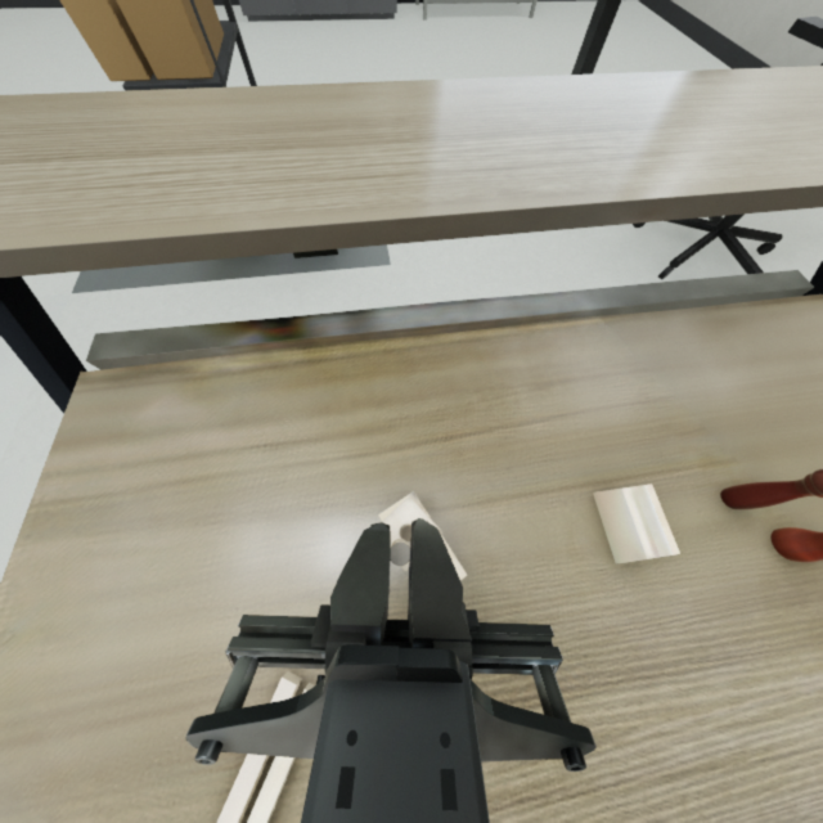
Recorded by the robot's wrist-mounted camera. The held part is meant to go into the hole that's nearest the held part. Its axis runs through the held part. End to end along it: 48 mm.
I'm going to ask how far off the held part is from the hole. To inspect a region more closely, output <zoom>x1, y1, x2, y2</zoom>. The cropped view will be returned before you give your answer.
<zoom>340, 480, 470, 610</zoom>
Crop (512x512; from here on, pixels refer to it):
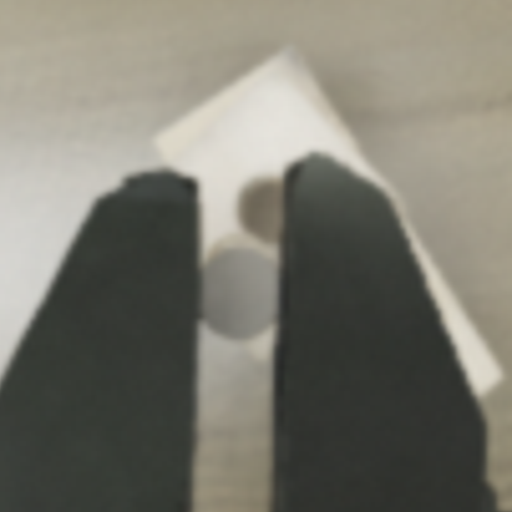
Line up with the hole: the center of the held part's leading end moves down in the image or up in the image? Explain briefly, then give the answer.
Leading end at (238, 266), hole at (269, 208)
Gap along the axis ≈ 1.4 mm
Pushed straight in, it lands at (238, 266)
Its miss has a component of 58.0 px down in the image
Scale that way ≈ 7.48 px/mm
Offset = 58.0 / 7.48 = 7.8 mm
=> up
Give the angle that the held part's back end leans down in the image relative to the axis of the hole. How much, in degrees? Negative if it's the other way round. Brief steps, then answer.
Leading end at (238, 266)
30 mm back along its center line: (239, 280)
If it were straight, that would be at (235, 266)
The difference has a component of 14.6 px down in the image
At about 9.21 px/mm, that's 14.6 / 9.21 = 1.6 mm
Its back end leans asin(1.6 / 30) = 3° that way, so its leading end points up in the image
=> 3
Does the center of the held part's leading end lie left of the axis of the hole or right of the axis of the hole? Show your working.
Leading end at (238, 266), hole at (269, 208)
Gap along the axis ≈ 1.4 mm
Pushed straight in, it lands at (238, 266)
Its miss has a component of 30.0 px left
Scale that way ≈ 6.87 px/mm
Offset = 30.0 / 6.87 = 4.4 mm
=> left
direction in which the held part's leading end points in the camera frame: [-0.04, 0.37, 0.93]
